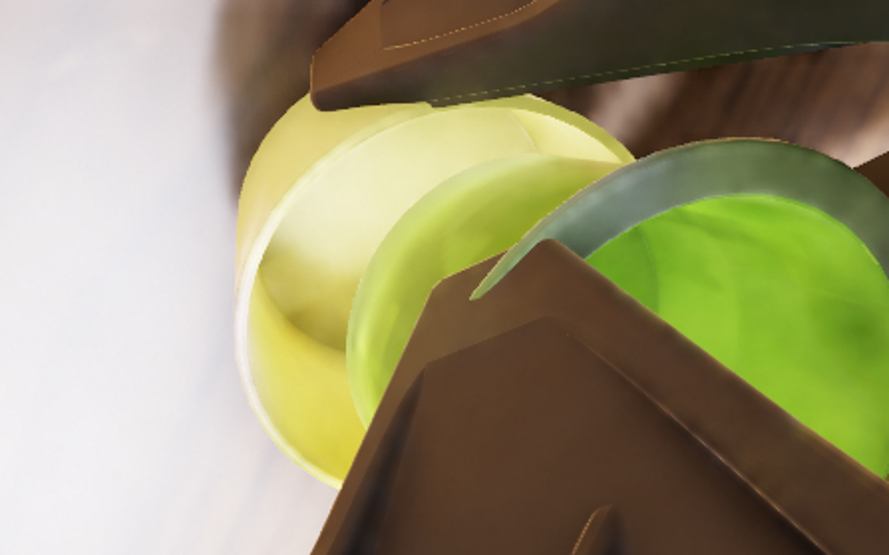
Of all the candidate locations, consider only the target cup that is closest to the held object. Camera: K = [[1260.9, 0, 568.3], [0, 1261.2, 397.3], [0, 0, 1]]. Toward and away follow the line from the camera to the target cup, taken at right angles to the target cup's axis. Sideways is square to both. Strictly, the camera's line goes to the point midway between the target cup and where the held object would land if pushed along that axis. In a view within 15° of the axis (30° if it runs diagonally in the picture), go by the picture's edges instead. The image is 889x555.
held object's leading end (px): (513, 329)
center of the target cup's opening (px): (467, 318)
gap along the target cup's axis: 6.9 mm

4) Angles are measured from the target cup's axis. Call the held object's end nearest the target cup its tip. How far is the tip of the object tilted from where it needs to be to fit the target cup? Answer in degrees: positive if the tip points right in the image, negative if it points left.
-10°

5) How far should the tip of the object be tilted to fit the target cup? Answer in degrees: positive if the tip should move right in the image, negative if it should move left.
+10°
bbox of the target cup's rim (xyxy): [248, 109, 662, 497]

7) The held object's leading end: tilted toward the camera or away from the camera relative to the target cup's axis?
away

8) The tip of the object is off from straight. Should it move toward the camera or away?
toward

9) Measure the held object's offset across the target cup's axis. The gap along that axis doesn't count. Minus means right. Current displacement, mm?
-3.5 mm
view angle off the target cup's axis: 33 degrees
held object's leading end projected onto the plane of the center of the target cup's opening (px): (493, 301)
